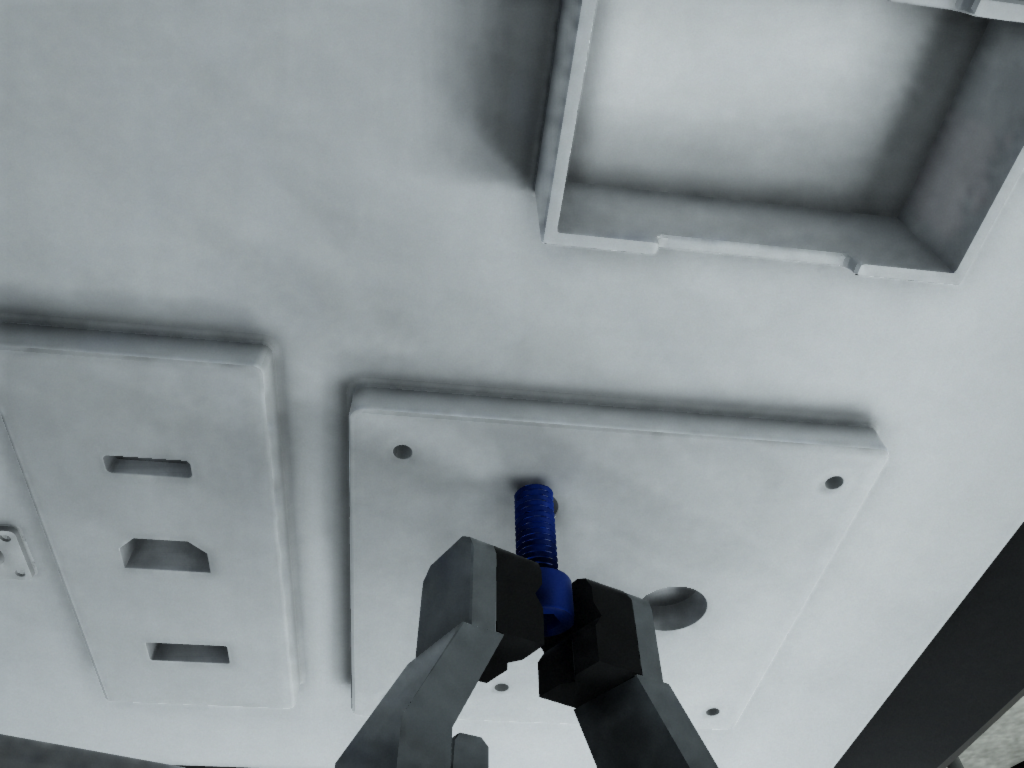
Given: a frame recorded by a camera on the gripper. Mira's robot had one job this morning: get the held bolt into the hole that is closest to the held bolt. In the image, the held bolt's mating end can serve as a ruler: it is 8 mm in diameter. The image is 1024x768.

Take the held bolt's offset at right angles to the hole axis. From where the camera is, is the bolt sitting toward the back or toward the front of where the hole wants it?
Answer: front

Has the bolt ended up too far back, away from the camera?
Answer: No

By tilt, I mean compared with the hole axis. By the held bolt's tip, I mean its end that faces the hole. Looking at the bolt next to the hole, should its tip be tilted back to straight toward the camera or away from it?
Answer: Its tip should be tilted back away from the camera.
